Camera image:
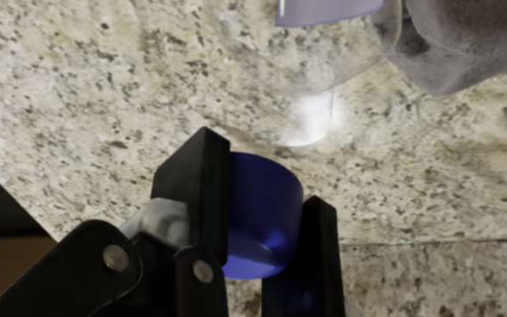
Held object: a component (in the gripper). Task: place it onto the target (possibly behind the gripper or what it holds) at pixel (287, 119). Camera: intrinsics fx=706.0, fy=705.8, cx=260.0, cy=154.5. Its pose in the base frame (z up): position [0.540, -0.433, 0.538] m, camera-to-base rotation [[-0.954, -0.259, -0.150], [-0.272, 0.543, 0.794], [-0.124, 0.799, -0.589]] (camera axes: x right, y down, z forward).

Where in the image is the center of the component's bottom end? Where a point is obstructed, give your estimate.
[242, 187]
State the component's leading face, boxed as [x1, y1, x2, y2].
[183, 150, 303, 219]
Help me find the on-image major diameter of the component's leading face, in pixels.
122 px
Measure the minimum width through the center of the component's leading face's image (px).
67 px
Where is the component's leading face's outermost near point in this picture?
[246, 151]
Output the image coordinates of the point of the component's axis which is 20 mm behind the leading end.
[230, 256]
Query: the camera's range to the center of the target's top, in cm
20.3 cm
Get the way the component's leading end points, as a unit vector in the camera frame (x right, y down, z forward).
[0.14, -0.80, 0.59]
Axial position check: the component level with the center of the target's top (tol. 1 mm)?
No
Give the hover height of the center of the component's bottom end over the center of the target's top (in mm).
29.6 mm
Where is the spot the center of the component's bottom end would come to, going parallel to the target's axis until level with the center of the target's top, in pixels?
[257, 99]
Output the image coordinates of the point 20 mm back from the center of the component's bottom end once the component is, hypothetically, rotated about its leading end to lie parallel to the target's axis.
[231, 256]
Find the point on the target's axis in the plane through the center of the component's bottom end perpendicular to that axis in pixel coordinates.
[275, 206]
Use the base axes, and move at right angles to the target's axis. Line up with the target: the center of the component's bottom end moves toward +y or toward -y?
+y
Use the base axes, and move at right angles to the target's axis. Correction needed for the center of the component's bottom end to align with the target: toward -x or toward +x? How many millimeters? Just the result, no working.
-x, 10.2 mm
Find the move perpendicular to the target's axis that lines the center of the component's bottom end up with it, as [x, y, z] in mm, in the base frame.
[-10.2, 4.8, 0.0]
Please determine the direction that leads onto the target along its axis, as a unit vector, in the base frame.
[0.00, 0.00, -1.00]
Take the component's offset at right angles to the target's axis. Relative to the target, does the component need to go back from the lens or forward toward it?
Back from the lens, 6.6 mm.
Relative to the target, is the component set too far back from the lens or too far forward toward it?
Too far forward toward the lens, 6.6 mm.
